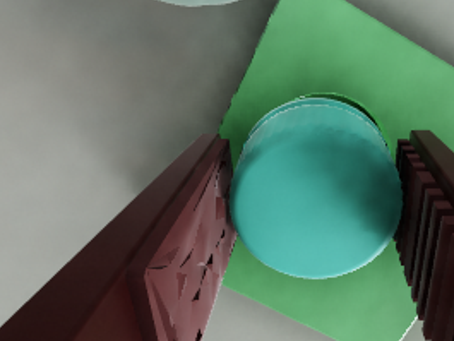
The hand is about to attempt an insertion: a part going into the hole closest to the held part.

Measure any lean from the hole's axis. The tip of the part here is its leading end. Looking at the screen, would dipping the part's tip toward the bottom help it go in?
Yes
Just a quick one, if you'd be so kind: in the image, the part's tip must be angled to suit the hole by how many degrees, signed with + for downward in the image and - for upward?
+14°
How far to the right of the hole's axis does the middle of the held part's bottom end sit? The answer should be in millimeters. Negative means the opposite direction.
-2.3
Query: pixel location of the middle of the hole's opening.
(323, 165)
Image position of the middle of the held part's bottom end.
(314, 174)
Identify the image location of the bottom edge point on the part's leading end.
(314, 237)
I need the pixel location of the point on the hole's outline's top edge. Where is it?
(324, 92)
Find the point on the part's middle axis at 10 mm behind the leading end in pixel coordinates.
(315, 195)
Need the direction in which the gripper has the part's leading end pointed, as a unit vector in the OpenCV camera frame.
[0.01, -0.50, 0.87]
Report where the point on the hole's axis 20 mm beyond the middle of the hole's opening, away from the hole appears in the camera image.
(326, 182)
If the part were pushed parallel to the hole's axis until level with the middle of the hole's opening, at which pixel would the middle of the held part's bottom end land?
(314, 166)
